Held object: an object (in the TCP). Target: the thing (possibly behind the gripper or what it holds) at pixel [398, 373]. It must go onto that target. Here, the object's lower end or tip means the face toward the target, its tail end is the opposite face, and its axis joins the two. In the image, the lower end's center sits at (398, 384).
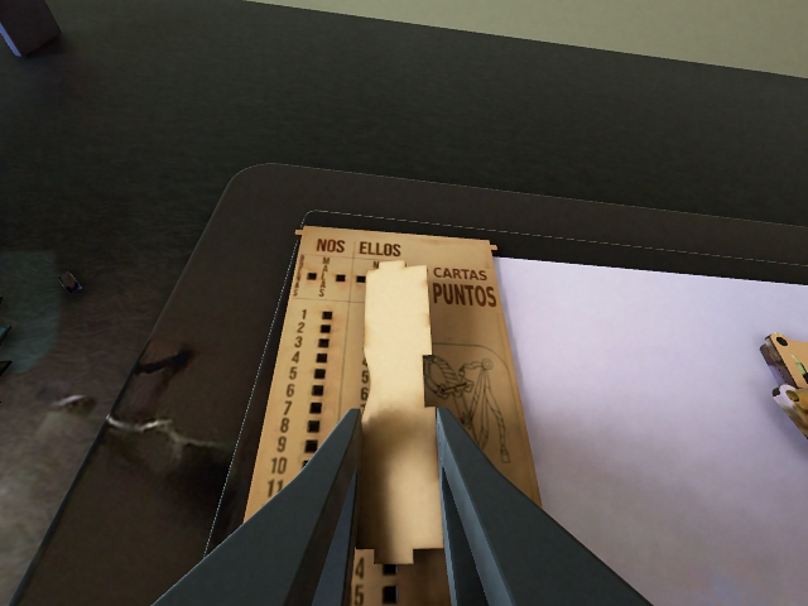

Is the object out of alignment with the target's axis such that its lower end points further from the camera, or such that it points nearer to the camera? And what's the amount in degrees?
8 deg further

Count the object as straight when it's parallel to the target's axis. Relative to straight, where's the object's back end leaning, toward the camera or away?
It's leaning toward the camera.

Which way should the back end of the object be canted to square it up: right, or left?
It should be canted right.

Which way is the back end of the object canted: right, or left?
It's canted left.

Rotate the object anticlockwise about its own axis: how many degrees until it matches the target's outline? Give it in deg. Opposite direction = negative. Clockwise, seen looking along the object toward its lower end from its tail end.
0

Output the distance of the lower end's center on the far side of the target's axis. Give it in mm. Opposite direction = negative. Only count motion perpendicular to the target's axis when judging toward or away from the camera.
-8.9

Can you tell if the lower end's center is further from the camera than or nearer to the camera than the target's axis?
nearer

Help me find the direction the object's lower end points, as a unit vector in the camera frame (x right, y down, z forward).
[0.12, 0.50, 0.86]

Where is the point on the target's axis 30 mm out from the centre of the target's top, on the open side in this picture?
(409, 327)

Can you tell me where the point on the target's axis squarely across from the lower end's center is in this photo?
(402, 359)

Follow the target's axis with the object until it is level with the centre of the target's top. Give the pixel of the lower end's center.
(395, 398)
